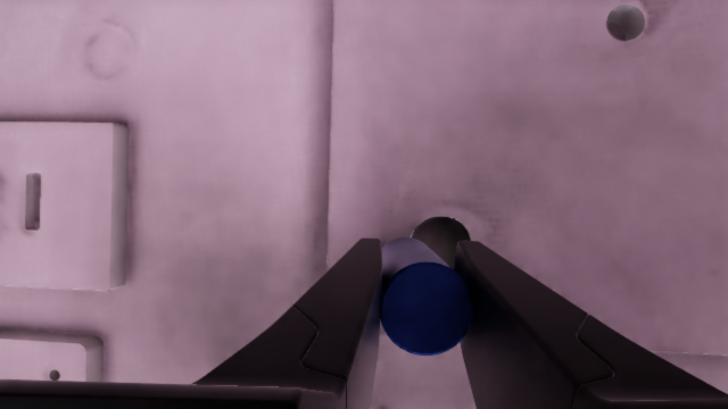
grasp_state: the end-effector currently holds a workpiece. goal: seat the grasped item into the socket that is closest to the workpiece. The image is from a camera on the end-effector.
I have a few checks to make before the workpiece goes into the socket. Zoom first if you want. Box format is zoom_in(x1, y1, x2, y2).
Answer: zoom_in(310, 189, 530, 409)
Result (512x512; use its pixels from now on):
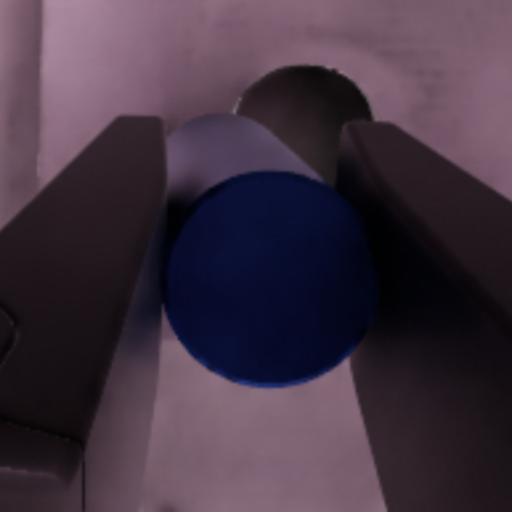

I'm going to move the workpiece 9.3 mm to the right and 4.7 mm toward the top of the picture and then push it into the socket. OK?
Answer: Not yet. Swing the workpiece's rear end 6.8° to the left, pivoting on its leading end. Then make that move, and slide it straight in.

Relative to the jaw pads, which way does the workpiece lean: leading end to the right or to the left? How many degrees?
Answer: 0.2° right

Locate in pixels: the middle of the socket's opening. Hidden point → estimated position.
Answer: (305, 140)

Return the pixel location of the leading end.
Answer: (221, 183)

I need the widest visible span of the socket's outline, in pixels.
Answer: 155

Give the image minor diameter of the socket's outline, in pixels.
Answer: 151

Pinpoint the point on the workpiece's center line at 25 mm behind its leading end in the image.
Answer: (240, 221)

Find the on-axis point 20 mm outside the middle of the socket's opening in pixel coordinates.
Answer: (308, 158)

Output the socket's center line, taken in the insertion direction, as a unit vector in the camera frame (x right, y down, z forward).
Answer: [0.12, 0.00, 0.99]

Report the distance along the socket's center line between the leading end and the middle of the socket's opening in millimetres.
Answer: Unclear from nearly end-on: about 0 to 7 mm. A look from the side would settle it.

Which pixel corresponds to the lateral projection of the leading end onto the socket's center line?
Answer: (305, 142)

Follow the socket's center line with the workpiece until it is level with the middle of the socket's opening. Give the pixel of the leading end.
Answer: (222, 180)

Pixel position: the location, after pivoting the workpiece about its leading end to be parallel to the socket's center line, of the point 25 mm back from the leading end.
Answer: (208, 215)
